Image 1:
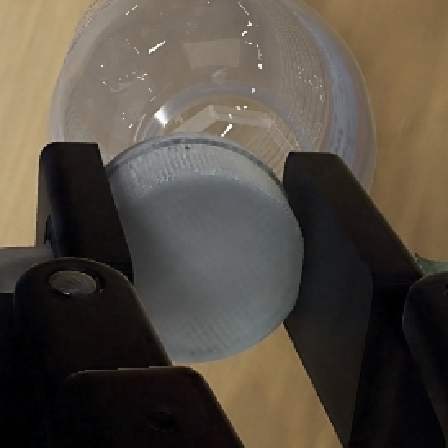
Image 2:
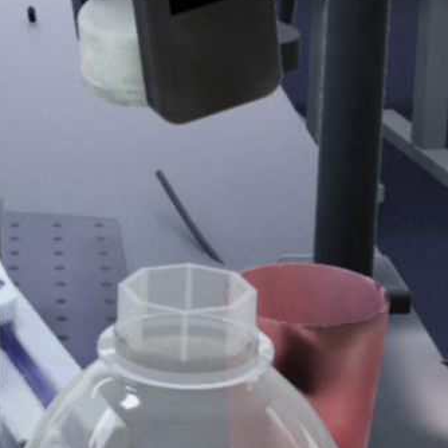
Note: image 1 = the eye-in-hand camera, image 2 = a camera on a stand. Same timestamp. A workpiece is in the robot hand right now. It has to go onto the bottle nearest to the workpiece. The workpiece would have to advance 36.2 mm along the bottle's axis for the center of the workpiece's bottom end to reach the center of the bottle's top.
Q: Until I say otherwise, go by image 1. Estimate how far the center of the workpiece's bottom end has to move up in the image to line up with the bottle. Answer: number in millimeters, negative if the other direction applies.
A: -0.1
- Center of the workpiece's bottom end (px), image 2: [166, 69]
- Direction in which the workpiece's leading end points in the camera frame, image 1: [0.02, -0.34, 0.94]
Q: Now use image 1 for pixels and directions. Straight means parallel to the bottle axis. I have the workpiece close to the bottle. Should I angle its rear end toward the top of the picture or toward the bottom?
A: Top
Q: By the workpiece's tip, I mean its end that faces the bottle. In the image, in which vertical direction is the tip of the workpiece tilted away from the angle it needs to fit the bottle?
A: Up
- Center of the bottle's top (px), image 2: [187, 287]
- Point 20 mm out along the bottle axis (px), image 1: [245, 207]
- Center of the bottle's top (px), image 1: [231, 181]
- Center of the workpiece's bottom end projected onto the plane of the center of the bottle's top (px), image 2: [160, 268]
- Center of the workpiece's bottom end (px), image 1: [182, 230]
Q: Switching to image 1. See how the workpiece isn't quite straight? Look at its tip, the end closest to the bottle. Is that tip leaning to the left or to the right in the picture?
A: Left
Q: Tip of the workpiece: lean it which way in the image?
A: Right
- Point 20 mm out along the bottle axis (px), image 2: [190, 176]
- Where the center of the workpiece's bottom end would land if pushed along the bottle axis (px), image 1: [169, 179]
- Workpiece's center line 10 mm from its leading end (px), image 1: [195, 264]
